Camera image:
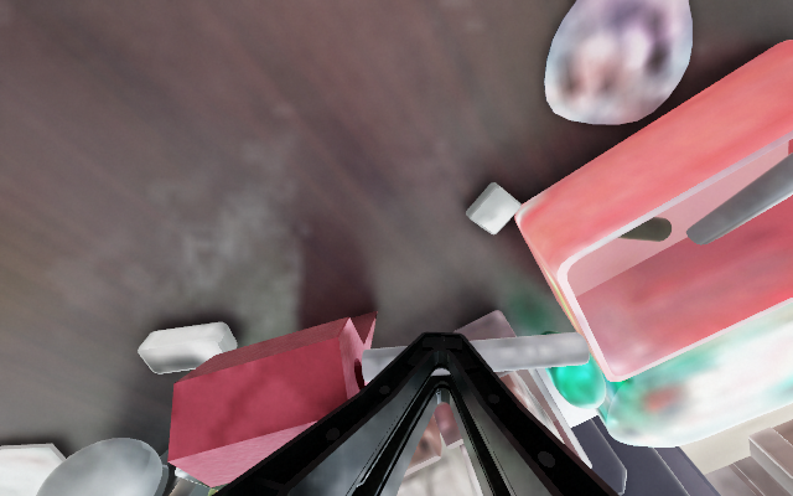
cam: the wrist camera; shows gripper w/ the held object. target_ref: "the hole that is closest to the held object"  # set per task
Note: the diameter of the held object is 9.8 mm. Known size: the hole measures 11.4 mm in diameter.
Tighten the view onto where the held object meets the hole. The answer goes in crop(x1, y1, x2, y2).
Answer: crop(300, 300, 430, 430)
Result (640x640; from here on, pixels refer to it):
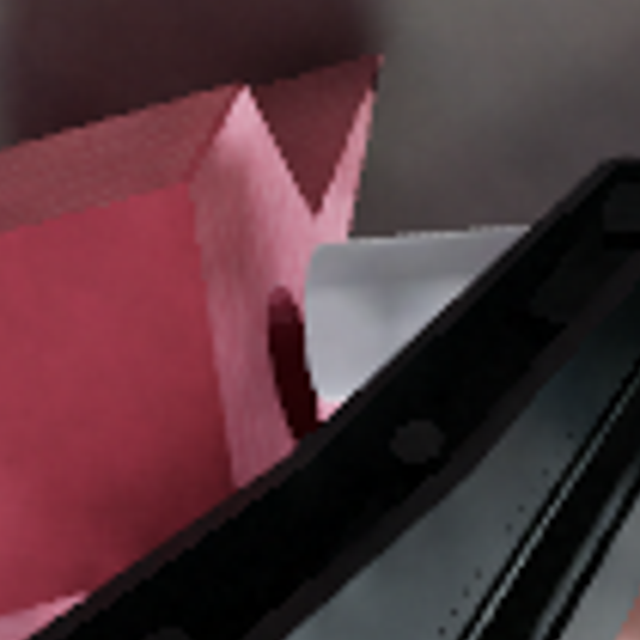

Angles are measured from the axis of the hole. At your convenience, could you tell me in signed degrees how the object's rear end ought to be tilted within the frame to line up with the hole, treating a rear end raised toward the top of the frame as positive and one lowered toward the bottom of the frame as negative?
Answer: +10.3°

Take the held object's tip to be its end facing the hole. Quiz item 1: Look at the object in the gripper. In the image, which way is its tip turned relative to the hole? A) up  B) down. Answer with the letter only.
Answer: A

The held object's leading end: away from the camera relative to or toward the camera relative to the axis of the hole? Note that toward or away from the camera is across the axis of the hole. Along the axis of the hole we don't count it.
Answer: toward

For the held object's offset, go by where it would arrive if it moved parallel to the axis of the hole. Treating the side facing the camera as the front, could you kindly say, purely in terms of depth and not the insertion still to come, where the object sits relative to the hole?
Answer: In front of it

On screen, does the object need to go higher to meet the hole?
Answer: No

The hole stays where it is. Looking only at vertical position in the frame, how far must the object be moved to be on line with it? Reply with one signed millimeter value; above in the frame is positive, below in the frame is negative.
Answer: -2.5 mm
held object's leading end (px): (315, 321)
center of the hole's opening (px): (294, 367)
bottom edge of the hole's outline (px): (312, 458)
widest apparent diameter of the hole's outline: 180 px
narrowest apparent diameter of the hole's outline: 43 px
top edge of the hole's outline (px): (276, 281)
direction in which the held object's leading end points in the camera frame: [-1.00, 0.09, 0.03]
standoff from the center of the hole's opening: 2.8 mm
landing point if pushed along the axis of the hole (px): (274, 332)
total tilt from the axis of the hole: 11.1 degrees
